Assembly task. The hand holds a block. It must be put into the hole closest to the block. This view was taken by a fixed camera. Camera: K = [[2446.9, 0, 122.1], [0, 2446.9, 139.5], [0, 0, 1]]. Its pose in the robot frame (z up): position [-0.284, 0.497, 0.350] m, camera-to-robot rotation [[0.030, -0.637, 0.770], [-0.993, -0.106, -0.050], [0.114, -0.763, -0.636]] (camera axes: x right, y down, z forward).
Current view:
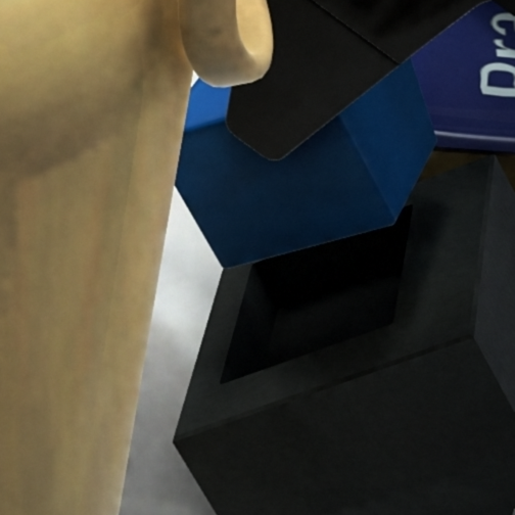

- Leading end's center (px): (332, 205)
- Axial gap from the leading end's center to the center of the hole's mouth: 16 mm
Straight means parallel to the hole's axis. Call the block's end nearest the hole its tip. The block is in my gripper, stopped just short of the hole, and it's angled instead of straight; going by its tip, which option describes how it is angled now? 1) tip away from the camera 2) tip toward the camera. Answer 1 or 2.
2
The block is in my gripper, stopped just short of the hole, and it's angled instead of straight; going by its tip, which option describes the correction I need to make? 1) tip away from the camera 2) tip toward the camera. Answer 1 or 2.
1
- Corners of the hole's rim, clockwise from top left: (252, 263), (413, 203), (393, 323), (218, 385)
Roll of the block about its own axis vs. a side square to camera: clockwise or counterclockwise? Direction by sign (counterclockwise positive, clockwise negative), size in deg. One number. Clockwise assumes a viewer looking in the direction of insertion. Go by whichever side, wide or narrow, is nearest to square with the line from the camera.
-22
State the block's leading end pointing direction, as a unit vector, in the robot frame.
[-0.35, -0.50, -0.79]
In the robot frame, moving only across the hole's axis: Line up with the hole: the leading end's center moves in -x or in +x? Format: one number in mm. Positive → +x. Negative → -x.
2
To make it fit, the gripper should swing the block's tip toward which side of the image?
Right
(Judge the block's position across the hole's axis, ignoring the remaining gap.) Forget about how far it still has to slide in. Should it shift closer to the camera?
No
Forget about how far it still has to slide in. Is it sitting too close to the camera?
Yes
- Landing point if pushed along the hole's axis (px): (372, 277)
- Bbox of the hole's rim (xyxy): [218, 203, 413, 385]
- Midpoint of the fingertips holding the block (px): (286, 83)
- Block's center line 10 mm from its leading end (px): (311, 156)
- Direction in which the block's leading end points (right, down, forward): [0.39, 0.88, 0.26]
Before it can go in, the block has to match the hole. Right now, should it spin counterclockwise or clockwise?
counterclockwise
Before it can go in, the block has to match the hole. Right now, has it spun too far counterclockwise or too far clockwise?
clockwise
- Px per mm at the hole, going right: 5.5
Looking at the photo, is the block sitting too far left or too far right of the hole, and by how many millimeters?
Too far right, 10 mm
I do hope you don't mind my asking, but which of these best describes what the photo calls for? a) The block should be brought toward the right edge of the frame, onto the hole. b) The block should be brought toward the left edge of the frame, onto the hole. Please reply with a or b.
b
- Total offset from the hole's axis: 11 mm
